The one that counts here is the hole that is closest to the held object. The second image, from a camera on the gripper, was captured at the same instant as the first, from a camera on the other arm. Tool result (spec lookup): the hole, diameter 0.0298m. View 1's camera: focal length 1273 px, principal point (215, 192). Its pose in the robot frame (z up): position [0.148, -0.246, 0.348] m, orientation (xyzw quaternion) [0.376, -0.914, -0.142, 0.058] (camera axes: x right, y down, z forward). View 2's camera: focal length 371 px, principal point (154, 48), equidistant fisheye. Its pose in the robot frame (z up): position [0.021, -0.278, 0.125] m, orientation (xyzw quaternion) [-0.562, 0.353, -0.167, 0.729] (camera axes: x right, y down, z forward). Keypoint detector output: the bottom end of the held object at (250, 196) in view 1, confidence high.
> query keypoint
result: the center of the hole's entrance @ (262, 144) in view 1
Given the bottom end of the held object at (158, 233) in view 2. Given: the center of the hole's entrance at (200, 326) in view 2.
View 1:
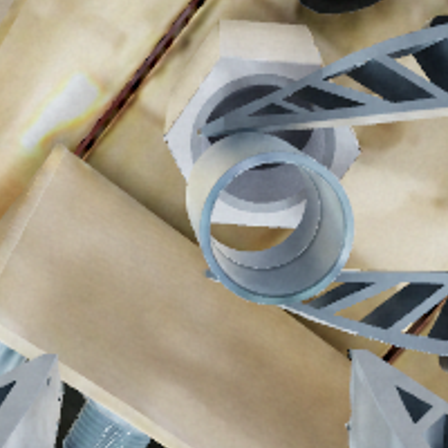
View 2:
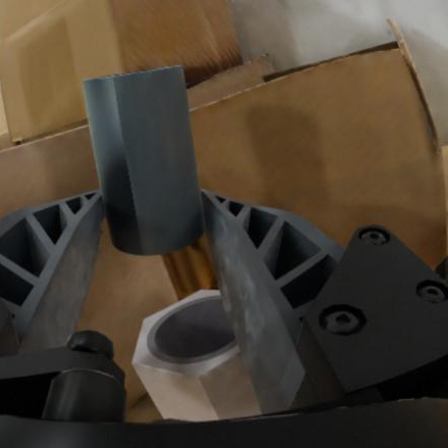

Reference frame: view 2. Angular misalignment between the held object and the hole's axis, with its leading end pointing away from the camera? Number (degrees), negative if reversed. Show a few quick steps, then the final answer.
If it were straight, the held object would be seen about 70° from end-on
It's seen about 64° from end-on
Its tail end leans 70 - 64 = 6° towards the camera, so its leading end points away from the camera
Final answer: 6
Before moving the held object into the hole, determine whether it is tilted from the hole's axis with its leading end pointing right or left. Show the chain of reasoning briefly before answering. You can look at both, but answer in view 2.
Leading end at (158, 233)
30 mm back along its center line: (142, 136)
If it were straight, that would be at (123, 139)
The difference has a component of 18.2 px right
At about 3.54 px/mm, that's 18.2 / 3.54 = 5.1 mm
Its tail end leans asin(5.1 / 30) = 10° that way, so its leading end points left
Final answer: left
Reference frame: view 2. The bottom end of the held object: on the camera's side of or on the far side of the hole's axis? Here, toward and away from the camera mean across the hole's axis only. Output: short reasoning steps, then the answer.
View 2: leading end at (158, 233), hole at (200, 326)
View 1: leading end at (250, 196), hole at (262, 144)
Let g be the gap along the axis, d the offset away from view 2's camera, and s the offset to the right in view 2
s ≈ -1.2 mm
In view 2 it looks 30.8 mm out along the axis: 0.81 g + 0.59 d = 30.8
In view 1 it looks -4.2 mm across the axis (right is positive): -1.0 d - 0.02 s = -4.2
Solving: g = 34.9 mm, d = 4.2 mm
Final answer: far side
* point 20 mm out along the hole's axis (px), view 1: (266, 168)
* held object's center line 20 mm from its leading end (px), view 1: (260, 208)
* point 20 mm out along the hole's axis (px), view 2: (180, 278)
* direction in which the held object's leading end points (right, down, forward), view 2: [0.15, 0.99, -0.04]
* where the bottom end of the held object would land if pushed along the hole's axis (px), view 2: (193, 321)
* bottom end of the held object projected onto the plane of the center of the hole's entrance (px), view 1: (246, 152)
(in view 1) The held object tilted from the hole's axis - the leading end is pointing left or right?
left
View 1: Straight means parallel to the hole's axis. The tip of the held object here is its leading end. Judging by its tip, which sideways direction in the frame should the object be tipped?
Right
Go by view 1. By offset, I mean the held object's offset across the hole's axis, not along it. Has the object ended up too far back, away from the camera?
Yes
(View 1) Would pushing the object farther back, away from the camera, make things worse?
Yes
